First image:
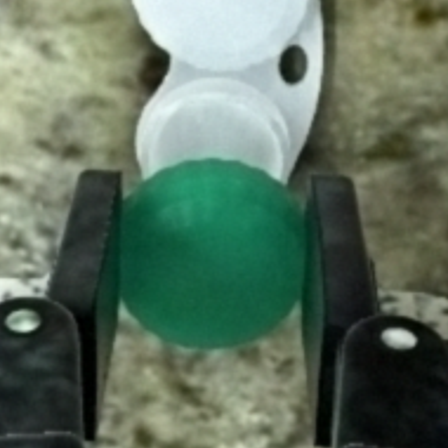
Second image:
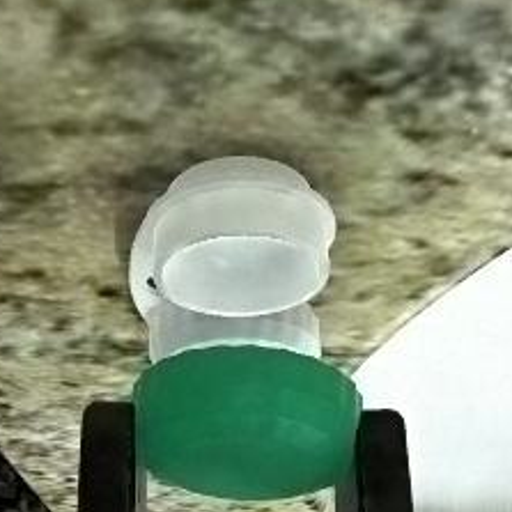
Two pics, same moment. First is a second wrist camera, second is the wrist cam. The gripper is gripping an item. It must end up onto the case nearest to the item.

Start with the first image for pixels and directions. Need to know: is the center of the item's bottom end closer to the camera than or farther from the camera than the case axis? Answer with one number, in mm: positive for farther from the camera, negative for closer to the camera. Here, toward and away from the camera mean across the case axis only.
4
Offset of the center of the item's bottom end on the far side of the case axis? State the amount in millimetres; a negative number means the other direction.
4
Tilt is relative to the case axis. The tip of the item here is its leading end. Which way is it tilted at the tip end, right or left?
left
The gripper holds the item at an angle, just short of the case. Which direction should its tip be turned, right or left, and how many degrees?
Right, 5 degrees
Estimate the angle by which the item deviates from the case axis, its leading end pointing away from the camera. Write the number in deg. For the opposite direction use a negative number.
-6
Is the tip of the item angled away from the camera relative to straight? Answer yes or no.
no
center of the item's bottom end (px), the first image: [209, 242]
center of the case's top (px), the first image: [214, 162]
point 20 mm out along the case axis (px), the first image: [211, 214]
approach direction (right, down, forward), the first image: [0.04, -0.33, 0.94]
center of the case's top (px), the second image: [241, 277]
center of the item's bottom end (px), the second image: [247, 402]
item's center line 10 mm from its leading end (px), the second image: [244, 469]
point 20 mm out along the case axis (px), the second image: [244, 400]
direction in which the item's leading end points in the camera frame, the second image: [0.04, -0.85, 0.52]
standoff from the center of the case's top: 22 mm
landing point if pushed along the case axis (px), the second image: [243, 264]
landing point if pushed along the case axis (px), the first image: [213, 183]
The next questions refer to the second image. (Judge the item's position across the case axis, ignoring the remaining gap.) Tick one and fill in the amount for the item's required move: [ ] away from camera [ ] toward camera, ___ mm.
Away from camera, 4 mm
